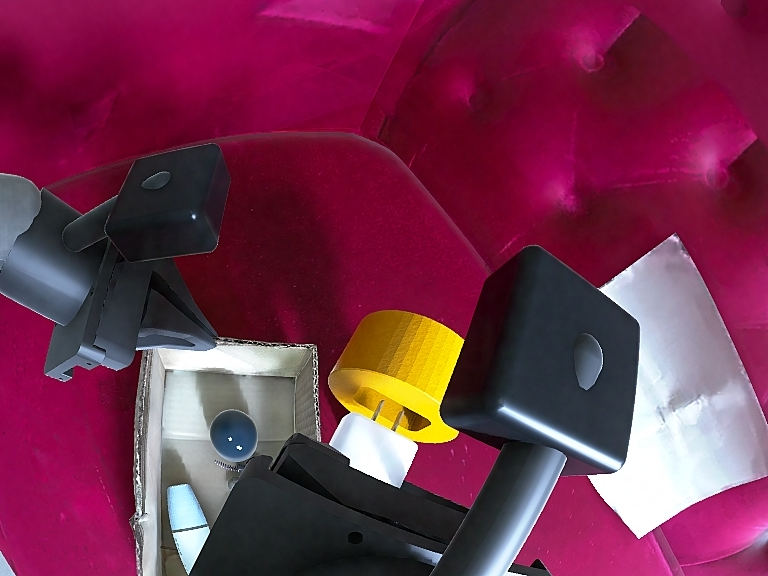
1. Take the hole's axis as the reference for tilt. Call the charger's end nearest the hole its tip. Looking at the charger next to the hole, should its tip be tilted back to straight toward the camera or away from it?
Its tip should be tilted back away from the camera.

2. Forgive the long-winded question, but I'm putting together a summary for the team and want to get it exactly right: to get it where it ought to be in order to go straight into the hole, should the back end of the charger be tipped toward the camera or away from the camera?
Toward

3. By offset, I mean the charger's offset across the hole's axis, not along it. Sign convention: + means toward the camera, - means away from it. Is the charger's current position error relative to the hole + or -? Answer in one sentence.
The error is +.

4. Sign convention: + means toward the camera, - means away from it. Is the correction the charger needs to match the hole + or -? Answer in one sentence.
The correction is -.
